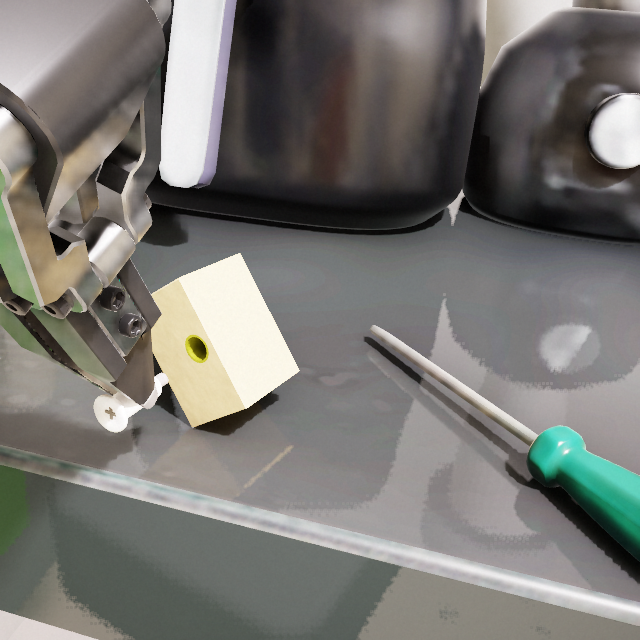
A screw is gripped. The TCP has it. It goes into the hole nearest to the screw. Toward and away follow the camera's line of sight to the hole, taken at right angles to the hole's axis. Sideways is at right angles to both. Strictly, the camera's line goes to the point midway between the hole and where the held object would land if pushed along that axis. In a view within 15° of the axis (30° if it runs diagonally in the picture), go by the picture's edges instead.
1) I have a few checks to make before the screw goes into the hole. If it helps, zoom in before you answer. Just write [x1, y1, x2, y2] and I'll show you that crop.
[80, 310, 250, 480]
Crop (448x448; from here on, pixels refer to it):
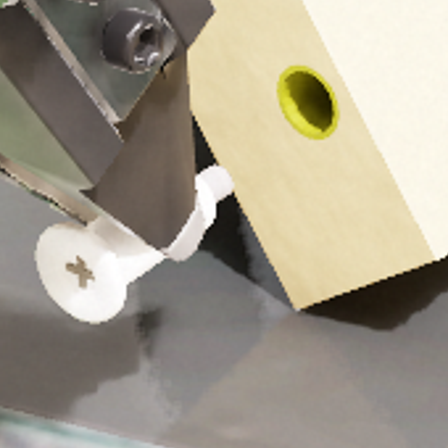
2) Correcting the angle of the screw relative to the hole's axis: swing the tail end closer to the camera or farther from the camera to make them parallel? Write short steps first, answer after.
Leading end at [221, 178]
20 mm back along its center line: [99, 260]
If it were straight, that would be at [85, 255]
The difference has a component of 8.3 px closer to the camera
At about 5.71 px/mm, that's 8.3 / 5.71 = 1.5 mm
Its tail end leans asin(1.5 / 20) = 4° that way, so its leading end points farther from the camera
Final answer: Farther
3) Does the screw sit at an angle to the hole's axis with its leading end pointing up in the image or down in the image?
Up
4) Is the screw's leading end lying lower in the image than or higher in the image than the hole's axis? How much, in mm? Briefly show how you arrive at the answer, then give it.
Leading end at [221, 178], hole at [307, 102]
Gap along the axis ≈ 16.3 mm
Pushed straight in, it lands at [317, 125]
Its miss has a component of 24.3 px down in the image
Scale that way ≈ 8.39 px/mm
Offset = 24.3 / 8.39 = 2.9 mm
Final answer: 2.9 mm lower
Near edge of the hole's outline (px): [328, 91]
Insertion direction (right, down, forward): [0.52, -0.33, 0.79]
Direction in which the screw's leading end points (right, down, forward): [0.44, -0.35, 0.83]
